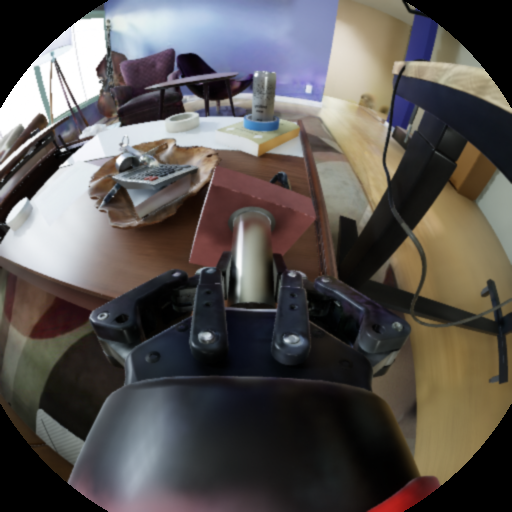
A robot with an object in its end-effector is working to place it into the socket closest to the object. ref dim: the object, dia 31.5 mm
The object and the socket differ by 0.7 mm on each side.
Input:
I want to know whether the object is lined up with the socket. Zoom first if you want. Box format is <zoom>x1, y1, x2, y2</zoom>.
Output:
<zoom>140, 150, 320, 330</zoom>
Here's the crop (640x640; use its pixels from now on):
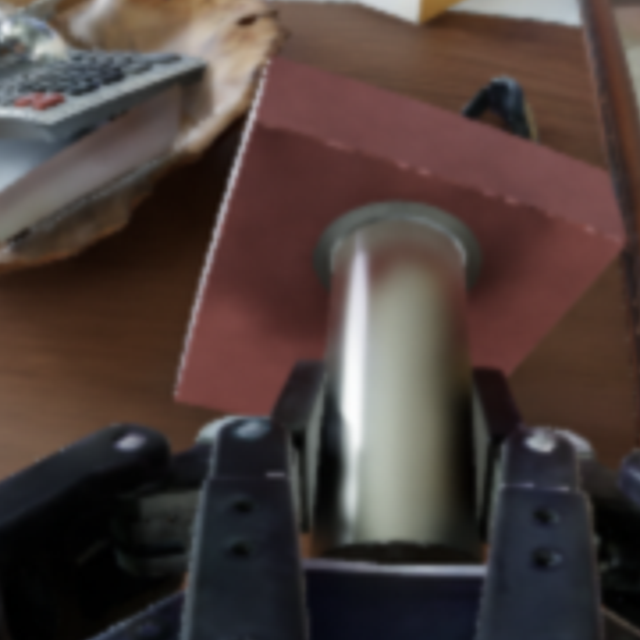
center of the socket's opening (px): x=397, y=264
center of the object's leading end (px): x=398, y=269
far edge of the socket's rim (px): x=397, y=307
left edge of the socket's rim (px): x=330, y=264
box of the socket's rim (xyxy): [330, 214, 464, 307]
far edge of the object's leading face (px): x=398, y=313
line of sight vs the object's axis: 44 degrees
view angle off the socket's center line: 46 degrees
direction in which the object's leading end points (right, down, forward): [-0.01, -0.80, 0.60]
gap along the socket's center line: 1.8 mm
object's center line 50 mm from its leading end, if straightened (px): x=399, y=452
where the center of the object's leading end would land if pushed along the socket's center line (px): x=398, y=263
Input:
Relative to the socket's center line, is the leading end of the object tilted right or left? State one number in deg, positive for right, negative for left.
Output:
0
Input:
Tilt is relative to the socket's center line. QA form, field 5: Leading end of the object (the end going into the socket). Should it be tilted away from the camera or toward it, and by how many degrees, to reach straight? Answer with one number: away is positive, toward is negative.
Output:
-2°
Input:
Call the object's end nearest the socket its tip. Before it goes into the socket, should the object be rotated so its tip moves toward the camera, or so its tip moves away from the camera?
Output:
It should be rotated so its tip moves toward the camera.
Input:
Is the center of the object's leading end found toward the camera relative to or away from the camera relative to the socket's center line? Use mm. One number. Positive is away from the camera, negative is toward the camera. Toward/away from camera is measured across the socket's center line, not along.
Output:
-0.2
